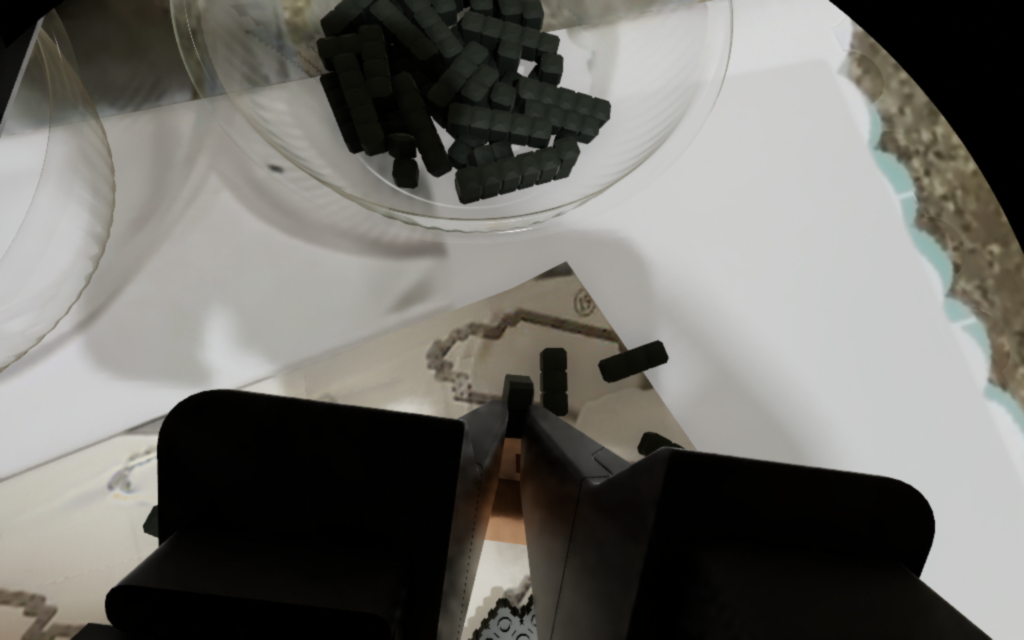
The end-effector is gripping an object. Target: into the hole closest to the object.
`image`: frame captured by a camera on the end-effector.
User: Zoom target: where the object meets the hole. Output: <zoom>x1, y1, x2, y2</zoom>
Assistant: <zoom>420, 350, 570, 500</zoom>
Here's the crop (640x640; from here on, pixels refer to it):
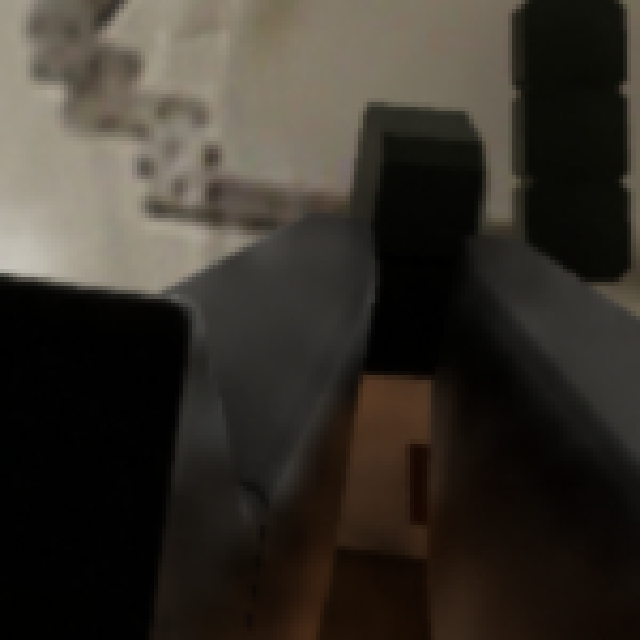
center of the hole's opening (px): (479, 490)
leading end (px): (394, 355)
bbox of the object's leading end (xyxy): [333, 322, 452, 389]
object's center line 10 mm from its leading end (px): (417, 209)
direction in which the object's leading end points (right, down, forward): [-0.15, 0.97, 0.18]
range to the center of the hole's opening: 12.1 cm
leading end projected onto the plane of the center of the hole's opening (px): (377, 458)
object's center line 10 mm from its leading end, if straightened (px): (418, 209)
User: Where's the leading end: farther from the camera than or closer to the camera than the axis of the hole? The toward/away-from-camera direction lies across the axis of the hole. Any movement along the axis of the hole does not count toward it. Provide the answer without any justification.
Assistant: farther
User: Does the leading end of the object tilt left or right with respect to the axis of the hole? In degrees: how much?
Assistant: 0 degrees
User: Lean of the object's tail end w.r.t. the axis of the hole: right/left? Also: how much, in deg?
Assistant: 0 degrees
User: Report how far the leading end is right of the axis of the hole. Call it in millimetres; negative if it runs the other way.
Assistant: -6.8
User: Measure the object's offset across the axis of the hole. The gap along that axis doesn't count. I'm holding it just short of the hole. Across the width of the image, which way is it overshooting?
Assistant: To the left.
